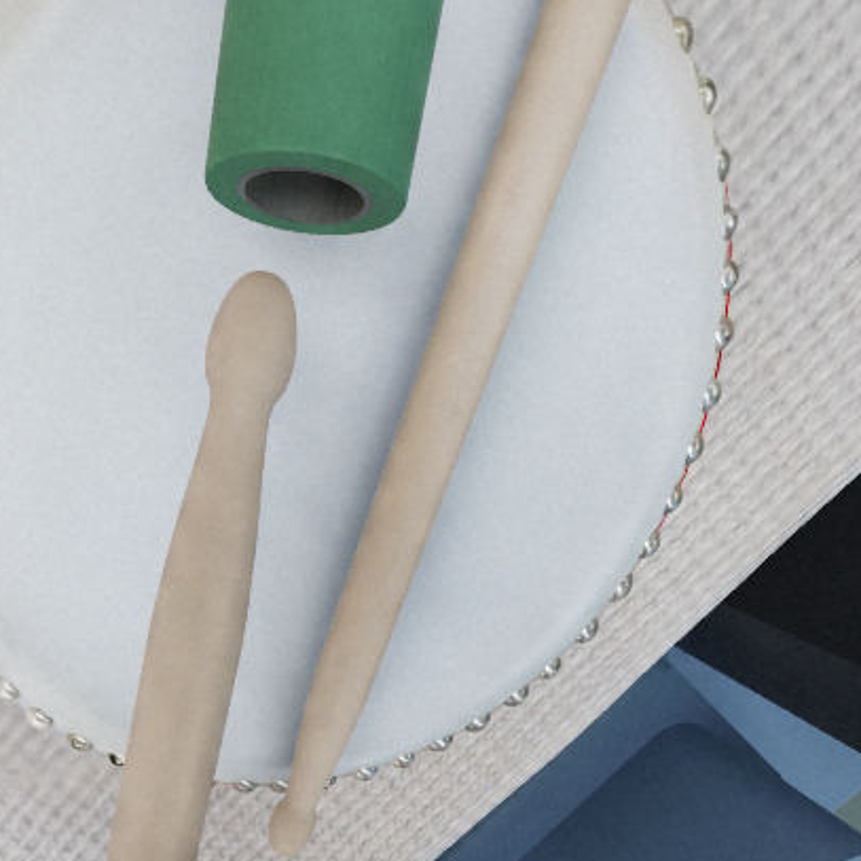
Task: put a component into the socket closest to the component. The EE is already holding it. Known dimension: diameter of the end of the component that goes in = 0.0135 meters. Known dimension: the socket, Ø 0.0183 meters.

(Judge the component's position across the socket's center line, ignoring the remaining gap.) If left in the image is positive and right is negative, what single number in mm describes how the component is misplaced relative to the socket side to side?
+3.8 mm
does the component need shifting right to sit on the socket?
yes
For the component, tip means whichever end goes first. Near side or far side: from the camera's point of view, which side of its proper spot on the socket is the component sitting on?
Near side
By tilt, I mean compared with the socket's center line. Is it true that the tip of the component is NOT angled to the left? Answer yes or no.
yes
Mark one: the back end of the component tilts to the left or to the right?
left
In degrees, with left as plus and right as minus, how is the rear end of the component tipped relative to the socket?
+3°
